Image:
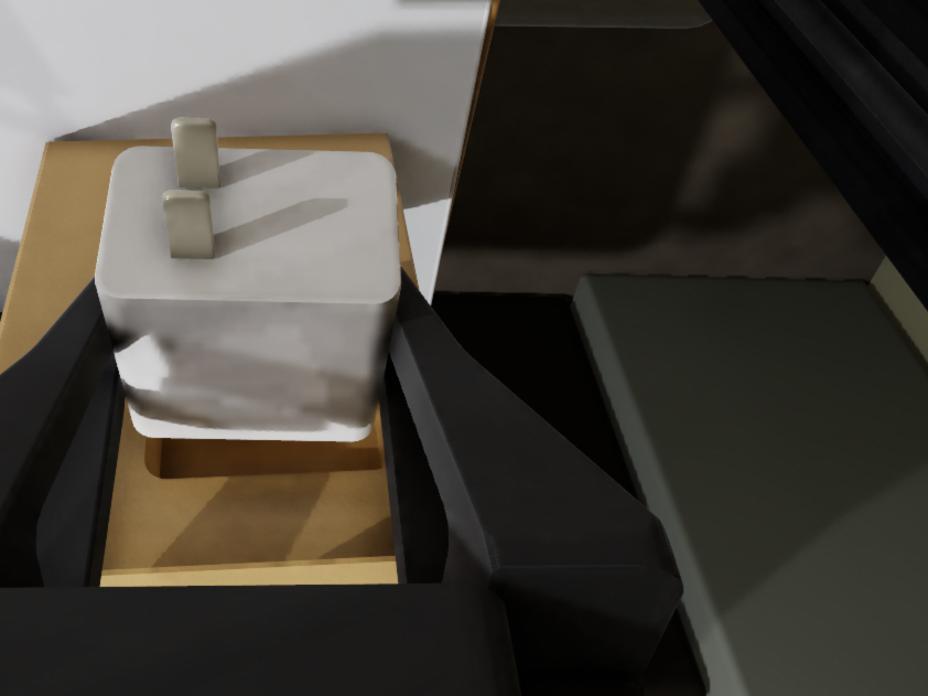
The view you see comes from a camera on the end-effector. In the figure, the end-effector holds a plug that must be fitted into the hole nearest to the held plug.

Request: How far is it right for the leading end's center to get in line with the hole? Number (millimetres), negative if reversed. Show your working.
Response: Leading end at (256, 370), hole at (269, 407)
Gap along the axis ≈ 13.1 mm
Pushed straight in, it lands at (257, 415)
Its miss has a component of 11.8 px left
Scale that way ≈ 5.11 px/mm
Offset = 11.8 / 5.11 = 2.3 mm
So: 2.3
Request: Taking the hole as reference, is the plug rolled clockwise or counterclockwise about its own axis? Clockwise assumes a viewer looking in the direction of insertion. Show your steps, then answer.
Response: Across its leading end, its midline runs from (138, 368) to (373, 373)
Matched to the hole, that would run from (138, 374) to (372, 366)
So it's rolled about 4° clockwise
So: clockwise
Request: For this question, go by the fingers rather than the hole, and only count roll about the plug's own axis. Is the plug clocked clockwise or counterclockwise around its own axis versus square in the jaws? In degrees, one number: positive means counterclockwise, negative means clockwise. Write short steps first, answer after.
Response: Across its leading end, its midline runs from (138, 368) to (373, 373)
Square in the fingers, that would run from (138, 371) to (372, 370)
So it's rolled about 2° clockwise
So: -2
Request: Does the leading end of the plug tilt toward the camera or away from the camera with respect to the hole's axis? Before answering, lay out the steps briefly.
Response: Leading end at (256, 370)
50 mm back along its center line: (251, 217)
If it were straight, that would be at (248, 157)
The difference has a component of 51.8 px toward the camera
At about 4.11 px/mm, that's 51.8 / 4.11 = 12.6 mm
Its back end leans asin(12.6 / 50) = 15° that way, so its leading end points away from the camera
So: away
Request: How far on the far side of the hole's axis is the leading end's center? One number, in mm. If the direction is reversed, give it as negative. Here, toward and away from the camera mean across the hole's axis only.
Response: -2.0
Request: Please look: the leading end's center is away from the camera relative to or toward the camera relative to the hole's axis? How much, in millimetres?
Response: toward, 2.0 mm
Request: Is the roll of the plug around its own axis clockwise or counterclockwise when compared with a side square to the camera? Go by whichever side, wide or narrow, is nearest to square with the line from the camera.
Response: clockwise
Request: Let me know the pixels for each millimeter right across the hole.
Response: 5.1
